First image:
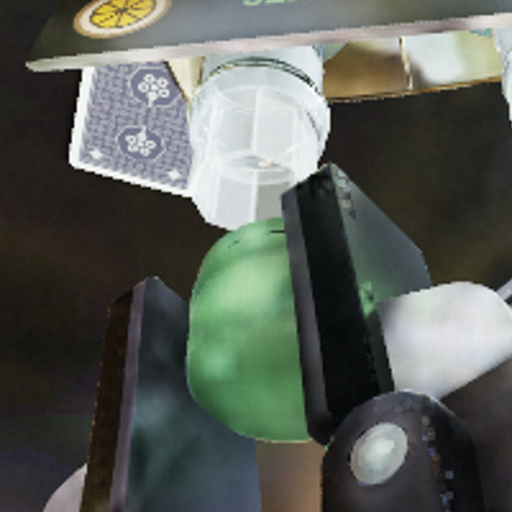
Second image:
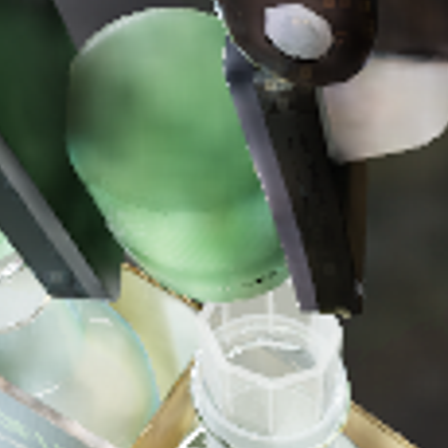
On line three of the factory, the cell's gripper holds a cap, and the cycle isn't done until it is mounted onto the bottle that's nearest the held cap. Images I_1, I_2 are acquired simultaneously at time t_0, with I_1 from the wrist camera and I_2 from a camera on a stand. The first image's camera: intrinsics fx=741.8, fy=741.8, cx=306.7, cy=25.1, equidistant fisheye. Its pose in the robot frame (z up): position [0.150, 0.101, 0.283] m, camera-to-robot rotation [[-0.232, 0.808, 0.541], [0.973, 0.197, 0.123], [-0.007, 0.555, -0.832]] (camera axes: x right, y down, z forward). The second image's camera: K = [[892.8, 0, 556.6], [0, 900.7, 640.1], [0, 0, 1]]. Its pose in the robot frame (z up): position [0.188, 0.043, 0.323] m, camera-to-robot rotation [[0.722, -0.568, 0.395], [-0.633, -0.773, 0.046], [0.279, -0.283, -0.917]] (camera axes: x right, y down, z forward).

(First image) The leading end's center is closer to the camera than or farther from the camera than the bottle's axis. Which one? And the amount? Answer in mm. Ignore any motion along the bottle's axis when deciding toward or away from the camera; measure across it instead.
closer, 2.1 mm
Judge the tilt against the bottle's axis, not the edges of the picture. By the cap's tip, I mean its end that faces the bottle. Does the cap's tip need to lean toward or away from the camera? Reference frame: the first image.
It needs to lean toward the camera.
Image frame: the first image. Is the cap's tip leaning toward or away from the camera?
It's leaning away from the camera.
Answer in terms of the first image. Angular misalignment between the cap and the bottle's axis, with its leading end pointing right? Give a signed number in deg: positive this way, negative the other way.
-2
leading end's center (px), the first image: (286, 287)
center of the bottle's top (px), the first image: (251, 194)
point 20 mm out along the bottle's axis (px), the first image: (243, 296)
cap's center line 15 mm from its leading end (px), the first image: (289, 364)
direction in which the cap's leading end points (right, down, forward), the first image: [-0.04, -0.34, 0.94]
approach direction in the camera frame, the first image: [0.01, -0.56, 0.83]
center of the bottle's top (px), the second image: (270, 327)
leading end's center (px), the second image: (221, 211)
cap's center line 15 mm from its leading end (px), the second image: (185, 130)
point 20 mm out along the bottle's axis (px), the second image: (268, 233)
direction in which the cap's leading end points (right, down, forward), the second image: [-0.10, 0.13, 0.99]
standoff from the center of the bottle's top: 19.5 mm
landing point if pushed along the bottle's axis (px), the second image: (230, 307)
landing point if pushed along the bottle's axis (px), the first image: (290, 188)
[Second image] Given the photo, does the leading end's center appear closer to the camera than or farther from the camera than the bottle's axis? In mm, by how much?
farther, 3.1 mm
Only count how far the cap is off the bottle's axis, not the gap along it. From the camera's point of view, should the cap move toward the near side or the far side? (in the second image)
Toward the near side.
